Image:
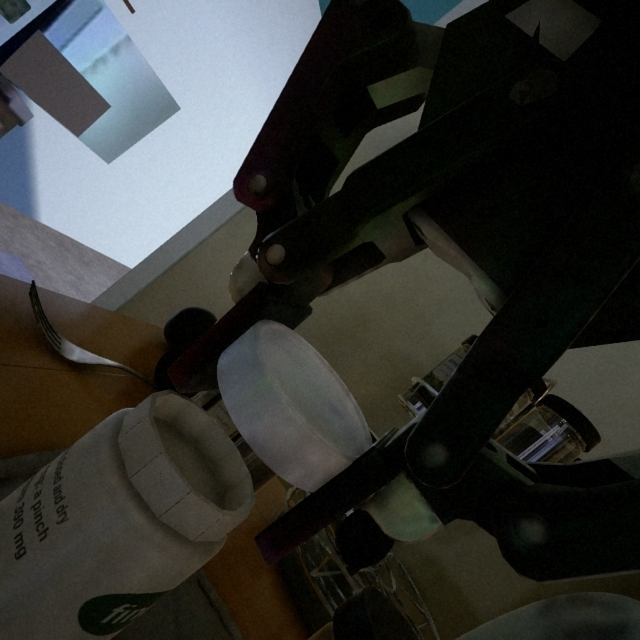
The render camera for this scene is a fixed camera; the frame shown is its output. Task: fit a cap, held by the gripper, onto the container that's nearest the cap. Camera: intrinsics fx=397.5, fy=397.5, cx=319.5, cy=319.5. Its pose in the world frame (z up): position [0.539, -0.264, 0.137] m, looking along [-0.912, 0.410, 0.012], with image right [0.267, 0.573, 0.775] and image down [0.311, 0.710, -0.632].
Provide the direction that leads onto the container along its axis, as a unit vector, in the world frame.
[0.00, 0.00, -1.00]
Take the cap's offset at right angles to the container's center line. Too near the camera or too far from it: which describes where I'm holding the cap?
Too far from it.
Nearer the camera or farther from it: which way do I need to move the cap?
Nearer the camera.
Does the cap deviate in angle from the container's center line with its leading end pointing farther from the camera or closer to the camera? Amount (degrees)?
13.2° farther
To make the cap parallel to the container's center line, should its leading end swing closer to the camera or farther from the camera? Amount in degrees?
13.2° closer
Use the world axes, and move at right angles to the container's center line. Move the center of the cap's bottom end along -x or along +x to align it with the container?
+x
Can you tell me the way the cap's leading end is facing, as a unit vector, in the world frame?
[-0.20, 0.12, -0.97]
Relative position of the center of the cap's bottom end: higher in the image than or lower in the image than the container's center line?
lower
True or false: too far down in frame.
True
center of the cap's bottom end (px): (281, 413)
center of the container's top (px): (206, 449)
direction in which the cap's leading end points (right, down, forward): [-0.74, 0.64, 0.22]
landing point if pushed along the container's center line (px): (223, 461)
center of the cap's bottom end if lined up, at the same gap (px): (266, 400)
